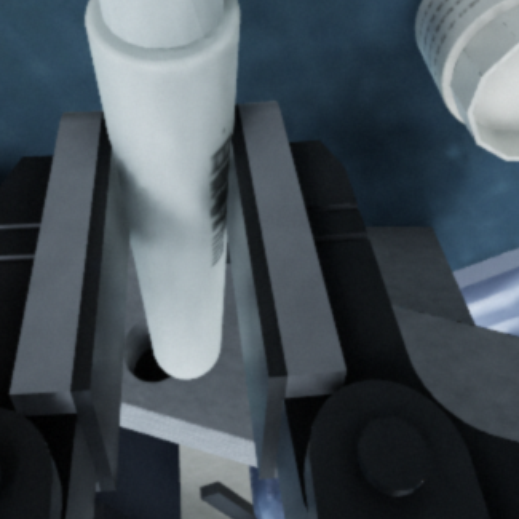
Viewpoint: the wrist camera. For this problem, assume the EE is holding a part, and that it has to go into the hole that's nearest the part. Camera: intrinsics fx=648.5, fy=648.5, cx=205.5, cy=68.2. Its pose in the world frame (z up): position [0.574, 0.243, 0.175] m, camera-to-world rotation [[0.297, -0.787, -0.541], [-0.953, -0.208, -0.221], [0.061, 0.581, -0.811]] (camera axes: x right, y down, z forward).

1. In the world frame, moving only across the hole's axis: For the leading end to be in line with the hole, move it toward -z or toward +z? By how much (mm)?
7 mm -z

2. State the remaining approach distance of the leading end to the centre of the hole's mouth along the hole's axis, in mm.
Unclear when looking along the axis: roughly 22 to 42 mm. A side view would settle it.

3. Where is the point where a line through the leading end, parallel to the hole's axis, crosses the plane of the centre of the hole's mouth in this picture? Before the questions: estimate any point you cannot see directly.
(190, 377)

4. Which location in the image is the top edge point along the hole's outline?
(155, 317)

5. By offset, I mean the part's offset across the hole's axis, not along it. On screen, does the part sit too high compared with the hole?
No

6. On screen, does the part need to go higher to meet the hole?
Yes

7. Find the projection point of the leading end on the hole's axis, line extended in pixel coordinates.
(144, 310)

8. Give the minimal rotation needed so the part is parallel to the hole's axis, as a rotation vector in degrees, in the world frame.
[1, -3, 0]

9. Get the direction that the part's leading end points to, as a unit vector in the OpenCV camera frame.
[0.00, 0.64, 0.77]

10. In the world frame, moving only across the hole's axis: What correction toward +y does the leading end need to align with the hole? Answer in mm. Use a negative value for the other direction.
+10

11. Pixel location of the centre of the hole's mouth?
(153, 348)

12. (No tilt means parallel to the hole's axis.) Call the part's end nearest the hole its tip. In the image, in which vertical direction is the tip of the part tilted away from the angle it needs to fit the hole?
Down

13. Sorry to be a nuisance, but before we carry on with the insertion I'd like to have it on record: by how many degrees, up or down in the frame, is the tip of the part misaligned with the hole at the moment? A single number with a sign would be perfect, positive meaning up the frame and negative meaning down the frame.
-3°

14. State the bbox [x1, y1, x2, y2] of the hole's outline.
[123, 317, 184, 382]
